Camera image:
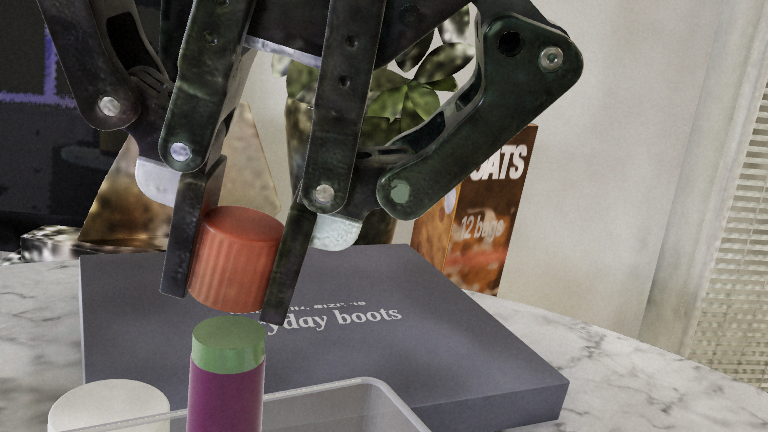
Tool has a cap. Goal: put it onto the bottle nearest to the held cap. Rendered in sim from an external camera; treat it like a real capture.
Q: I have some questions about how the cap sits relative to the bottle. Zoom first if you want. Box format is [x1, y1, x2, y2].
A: [110, 170, 350, 410]
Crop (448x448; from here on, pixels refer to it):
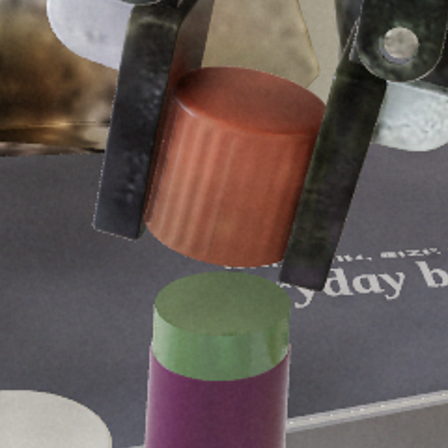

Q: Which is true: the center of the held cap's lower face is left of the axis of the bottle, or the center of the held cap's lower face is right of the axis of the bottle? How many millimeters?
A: Left, 1 mm

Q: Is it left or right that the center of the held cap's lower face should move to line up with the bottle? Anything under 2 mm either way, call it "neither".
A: neither

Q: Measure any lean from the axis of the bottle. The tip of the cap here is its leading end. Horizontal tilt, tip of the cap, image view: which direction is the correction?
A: Right

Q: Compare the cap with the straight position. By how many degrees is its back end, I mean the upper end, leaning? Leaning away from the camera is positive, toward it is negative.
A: -5°

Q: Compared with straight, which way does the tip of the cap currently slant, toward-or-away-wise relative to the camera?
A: Away from the camera

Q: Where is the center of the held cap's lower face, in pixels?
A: [222, 225]

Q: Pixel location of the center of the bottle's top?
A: [223, 301]

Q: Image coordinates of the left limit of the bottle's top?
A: [154, 300]

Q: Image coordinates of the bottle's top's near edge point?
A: [222, 336]

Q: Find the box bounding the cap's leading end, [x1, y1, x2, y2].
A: [142, 185, 300, 269]

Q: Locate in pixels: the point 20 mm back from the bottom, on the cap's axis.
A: [253, 108]

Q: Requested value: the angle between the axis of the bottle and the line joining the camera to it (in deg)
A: 61°

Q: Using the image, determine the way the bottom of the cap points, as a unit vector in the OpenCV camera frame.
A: [-0.30, 0.89, 0.33]

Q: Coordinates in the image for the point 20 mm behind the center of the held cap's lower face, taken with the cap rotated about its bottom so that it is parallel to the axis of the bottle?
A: [229, 101]

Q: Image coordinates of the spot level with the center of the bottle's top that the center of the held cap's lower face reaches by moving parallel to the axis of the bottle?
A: [218, 297]
